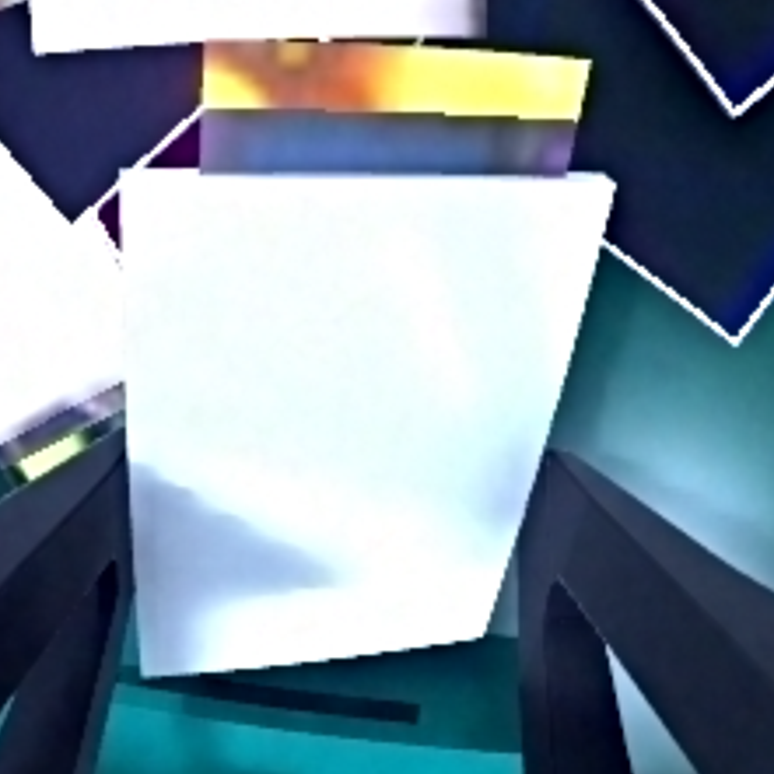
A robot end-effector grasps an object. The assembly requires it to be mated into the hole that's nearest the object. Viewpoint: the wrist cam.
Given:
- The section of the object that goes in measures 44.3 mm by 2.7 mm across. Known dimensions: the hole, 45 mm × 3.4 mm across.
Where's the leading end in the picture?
[316, 652]
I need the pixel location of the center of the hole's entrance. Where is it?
[252, 694]
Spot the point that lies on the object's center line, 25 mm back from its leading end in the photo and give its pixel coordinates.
[340, 509]
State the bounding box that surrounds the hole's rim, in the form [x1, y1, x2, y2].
[92, 660, 420, 724]
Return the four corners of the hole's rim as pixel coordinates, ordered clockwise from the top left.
[100, 660], [420, 703], [417, 724], [92, 678]
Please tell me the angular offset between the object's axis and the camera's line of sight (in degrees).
38
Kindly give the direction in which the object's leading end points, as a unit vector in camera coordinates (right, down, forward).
[-0.09, 0.83, 0.55]
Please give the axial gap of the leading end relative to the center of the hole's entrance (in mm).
10.6
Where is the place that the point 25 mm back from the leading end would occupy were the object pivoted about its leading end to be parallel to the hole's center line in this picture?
[312, 508]
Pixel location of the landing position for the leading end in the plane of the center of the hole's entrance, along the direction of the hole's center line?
[318, 700]
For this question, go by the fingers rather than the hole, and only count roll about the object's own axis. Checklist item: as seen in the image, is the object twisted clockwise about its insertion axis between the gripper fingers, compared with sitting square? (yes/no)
No
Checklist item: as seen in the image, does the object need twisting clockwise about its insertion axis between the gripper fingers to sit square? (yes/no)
Yes
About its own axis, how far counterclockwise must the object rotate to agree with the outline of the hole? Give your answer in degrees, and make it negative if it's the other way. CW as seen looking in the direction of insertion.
-22
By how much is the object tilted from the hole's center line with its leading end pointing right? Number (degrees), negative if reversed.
-7
